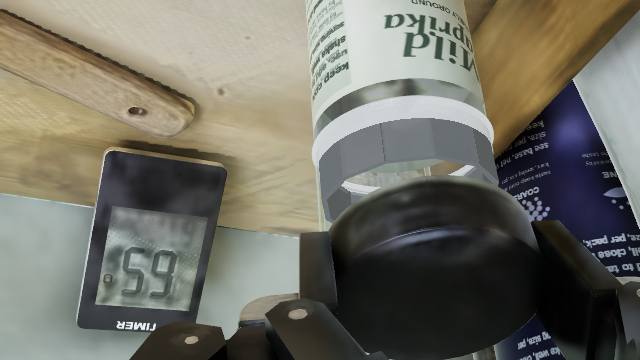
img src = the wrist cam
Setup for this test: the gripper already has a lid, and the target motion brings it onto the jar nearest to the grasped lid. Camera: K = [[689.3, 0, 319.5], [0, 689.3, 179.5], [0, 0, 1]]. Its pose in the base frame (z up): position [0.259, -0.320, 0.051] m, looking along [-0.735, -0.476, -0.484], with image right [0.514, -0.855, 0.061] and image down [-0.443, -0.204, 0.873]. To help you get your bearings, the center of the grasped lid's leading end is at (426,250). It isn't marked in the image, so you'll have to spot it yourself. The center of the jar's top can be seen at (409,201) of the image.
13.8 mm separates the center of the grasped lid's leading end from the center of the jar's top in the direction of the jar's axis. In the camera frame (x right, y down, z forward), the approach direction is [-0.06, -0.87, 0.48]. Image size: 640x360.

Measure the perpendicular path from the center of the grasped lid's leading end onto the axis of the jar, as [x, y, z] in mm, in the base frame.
[-1.3, 2.1, 0.0]
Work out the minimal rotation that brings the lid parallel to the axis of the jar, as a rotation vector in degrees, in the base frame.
[10, -15, 0]
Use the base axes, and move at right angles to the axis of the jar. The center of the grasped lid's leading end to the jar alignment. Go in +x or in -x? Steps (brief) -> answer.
Move right ≈ -2.4 mm, along [0.66, -0.75, 0.00]
Move away from the camera ≈ -0.4 mm, along [-0.75, -0.66, 0.00]
x: -2.4 × 0.66 + -0.4 × -0.75 = -1.3 mm
Final answer: -x
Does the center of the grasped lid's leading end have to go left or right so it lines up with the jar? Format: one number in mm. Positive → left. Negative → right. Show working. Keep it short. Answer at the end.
Leading end at (426,250), jar at (409,201)
Gap along the axis ≈ 13.8 mm
Pushed straight on, it lands at (418,200)
Its miss has a component of 9.5 px right
Scale that way ≈ 3.94 px/mm
Offset = 9.5 / 3.94 = 2.4 mm
Final answer: 2.4
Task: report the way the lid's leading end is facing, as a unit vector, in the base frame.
[-0.26, -0.16, -0.95]
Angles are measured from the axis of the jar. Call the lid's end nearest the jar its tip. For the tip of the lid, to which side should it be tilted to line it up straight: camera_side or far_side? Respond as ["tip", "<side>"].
["tip", "camera_side"]
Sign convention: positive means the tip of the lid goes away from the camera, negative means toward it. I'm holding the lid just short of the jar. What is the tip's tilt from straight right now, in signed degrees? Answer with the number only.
18
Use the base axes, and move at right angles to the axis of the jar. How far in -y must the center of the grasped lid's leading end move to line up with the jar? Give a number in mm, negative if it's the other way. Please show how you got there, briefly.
Move right ≈ -2.4 mm, along [0.66, -0.75, 0.00]
Move away from the camera ≈ -0.4 mm, along [-0.75, -0.66, 0.00]
y: -2.4 × -0.75 + -0.4 × -0.66 = 2.1 mm
Final answer: -2.1
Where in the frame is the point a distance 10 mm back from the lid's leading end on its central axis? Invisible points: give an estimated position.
(432,282)
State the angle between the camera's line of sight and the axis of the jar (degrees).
64
